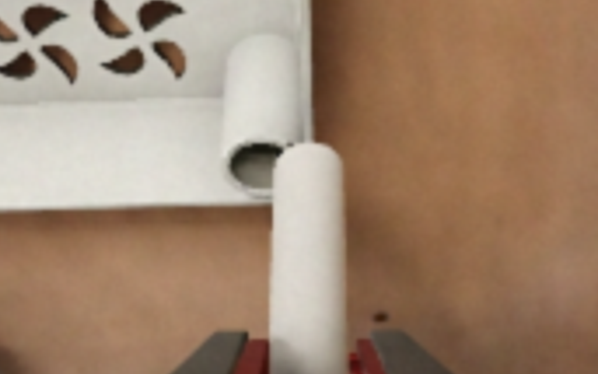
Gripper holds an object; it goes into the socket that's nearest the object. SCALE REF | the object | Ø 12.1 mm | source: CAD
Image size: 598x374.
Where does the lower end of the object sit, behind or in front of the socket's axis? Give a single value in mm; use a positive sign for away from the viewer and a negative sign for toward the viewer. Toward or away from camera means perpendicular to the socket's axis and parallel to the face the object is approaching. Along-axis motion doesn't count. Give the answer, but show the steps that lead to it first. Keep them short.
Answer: Leading end at (308, 170), socket at (262, 169)
Gap along the axis ≈ 8.5 mm
Pushed straight in, it lands at (309, 131)
Its miss has a component of 38.5 px toward the viewer
Scale that way ≈ 4.08 px/mm
Offset = 38.5 / 4.08 = 9.4 mm
Answer: -9.4
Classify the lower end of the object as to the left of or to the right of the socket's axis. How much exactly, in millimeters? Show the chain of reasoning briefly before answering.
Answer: Leading end at (308, 170), socket at (262, 169)
Gap along the axis ≈ 8.5 mm
Pushed straight in, it lands at (309, 131)
Its miss has a component of 45.3 px to the right
Scale that way ≈ 5.41 px/mm
Offset = 45.3 / 5.41 = 8.4 mm
Answer: Right, 8.4 mm
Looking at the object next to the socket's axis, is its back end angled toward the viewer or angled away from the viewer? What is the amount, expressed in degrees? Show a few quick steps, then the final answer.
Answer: Leading end at (308, 170)
30 mm back along its center line: (308, 309)
If it were straight, that would be at (306, 319)
The difference has a component of 9.8 px toward the viewer
At about 3.41 px/mm, that's 9.8 / 3.41 = 2.9 mm
Its back end leans asin(2.9 / 30) = 6° that way, so its leading end points away from the viewer
Answer: Toward, 6°
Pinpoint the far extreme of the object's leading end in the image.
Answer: (307, 197)
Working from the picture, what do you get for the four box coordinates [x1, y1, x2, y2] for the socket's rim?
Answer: [230, 144, 295, 191]
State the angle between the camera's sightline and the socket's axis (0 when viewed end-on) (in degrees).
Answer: 48°
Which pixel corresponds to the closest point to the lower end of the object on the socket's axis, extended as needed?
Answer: (261, 206)
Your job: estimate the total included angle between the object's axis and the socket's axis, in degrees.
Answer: 5°
